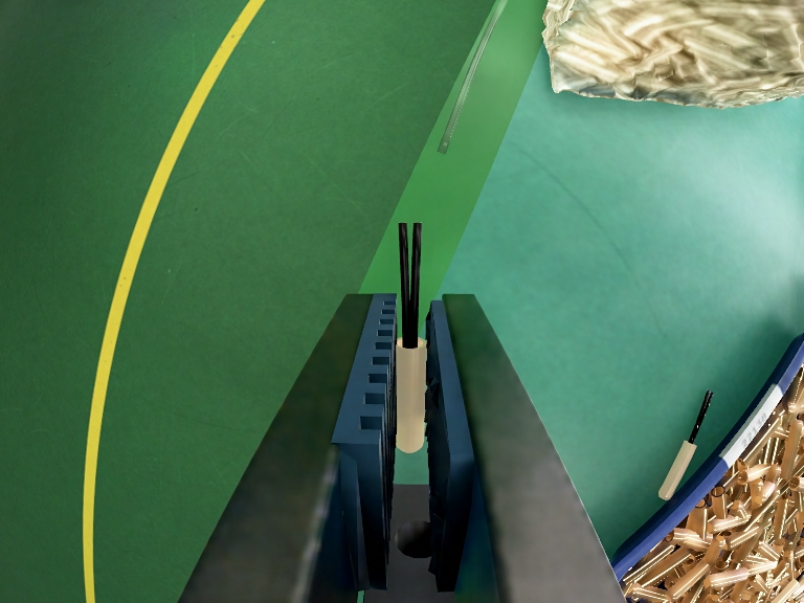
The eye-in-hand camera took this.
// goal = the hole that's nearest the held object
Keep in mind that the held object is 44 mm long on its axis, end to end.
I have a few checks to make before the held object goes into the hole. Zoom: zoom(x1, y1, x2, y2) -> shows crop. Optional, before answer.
zoom(230, 253, 580, 603)
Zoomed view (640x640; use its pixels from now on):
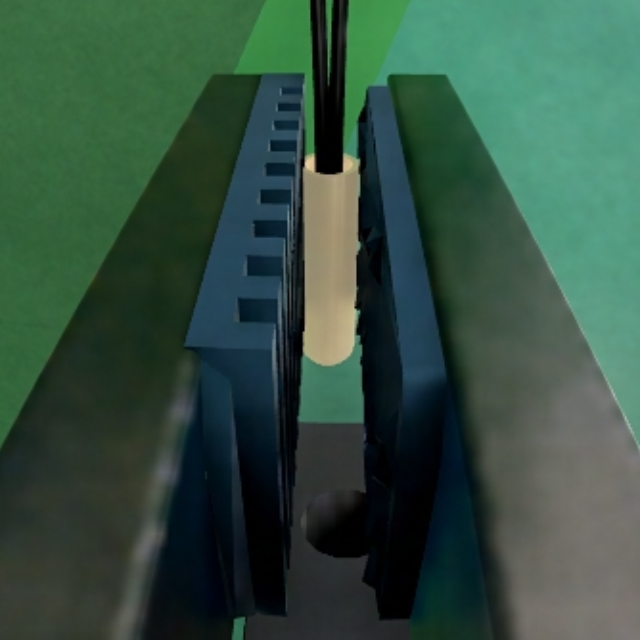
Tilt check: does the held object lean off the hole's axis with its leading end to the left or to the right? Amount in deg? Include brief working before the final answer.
Leading end at [327, 354]
30 mm back along its center line: [329, 93]
If it were straight, that would be at [331, 93]
The difference has a component of 2.4 px to the left
At about 10.95 px/mm, that's 2.4 / 10.95 = 0.2 mm
Its rear end leans asin(0.2 / 30) = 0° that way
Answer: 0°
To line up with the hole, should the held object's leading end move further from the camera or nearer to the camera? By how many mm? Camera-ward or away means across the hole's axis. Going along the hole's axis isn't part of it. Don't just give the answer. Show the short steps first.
Leading end at [327, 354], hole at [346, 522]
Gap along the axis ≈ 25.8 mm
Pushed straight in, it lands at [325, 504]
Its miss has a component of 17.8 px further from the camera
Scale that way ≈ 5.78 px/mm
Offset = 17.8 / 5.78 = 3.1 mm
Answer: 3.1 mm nearer
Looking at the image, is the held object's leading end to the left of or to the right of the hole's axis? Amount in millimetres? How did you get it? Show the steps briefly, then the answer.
Leading end at [327, 354], hole at [346, 522]
Gap along the axis ≈ 25.8 mm
Pushed straight in, it lands at [325, 504]
Its miss has a component of 21.9 px to the left
Scale that way ≈ 7.86 px/mm
Offset = 21.9 / 7.86 = 2.8 mm
Answer: 2.8 mm left
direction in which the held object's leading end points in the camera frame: [0.00, 0.95, 0.31]
